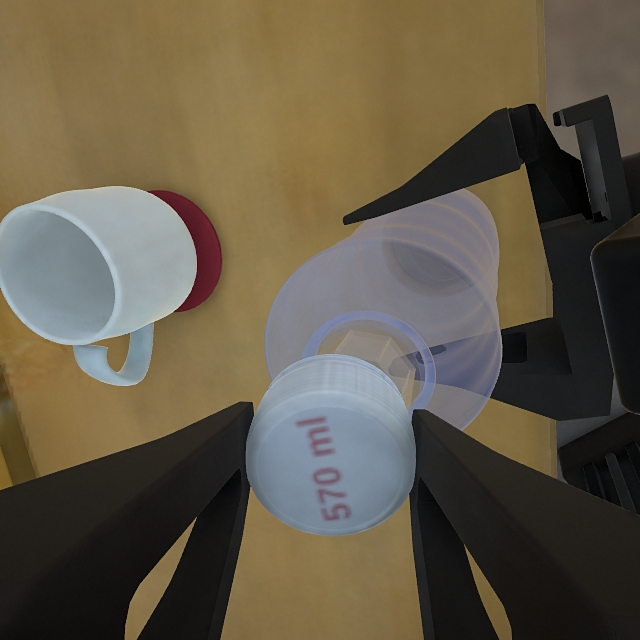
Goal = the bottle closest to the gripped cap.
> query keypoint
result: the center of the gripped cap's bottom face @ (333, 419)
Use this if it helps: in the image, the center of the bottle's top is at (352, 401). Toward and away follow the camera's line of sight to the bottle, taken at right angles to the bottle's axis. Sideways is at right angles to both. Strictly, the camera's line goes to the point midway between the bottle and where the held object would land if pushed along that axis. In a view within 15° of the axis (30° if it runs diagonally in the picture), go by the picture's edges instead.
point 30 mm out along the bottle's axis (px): (316, 468)
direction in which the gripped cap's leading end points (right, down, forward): [0.06, -0.35, 0.94]
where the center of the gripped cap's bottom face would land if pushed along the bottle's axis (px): (349, 389)
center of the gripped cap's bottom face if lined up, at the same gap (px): (335, 432)
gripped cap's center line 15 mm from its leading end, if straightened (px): (312, 455)
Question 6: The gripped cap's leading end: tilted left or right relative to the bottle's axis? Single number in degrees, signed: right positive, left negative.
-13
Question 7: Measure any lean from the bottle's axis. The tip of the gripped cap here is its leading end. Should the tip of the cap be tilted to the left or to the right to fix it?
The tip should be tilted to the right.
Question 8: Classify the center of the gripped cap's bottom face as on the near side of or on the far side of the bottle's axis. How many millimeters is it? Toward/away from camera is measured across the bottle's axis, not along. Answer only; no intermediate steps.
near side, 2.5 mm
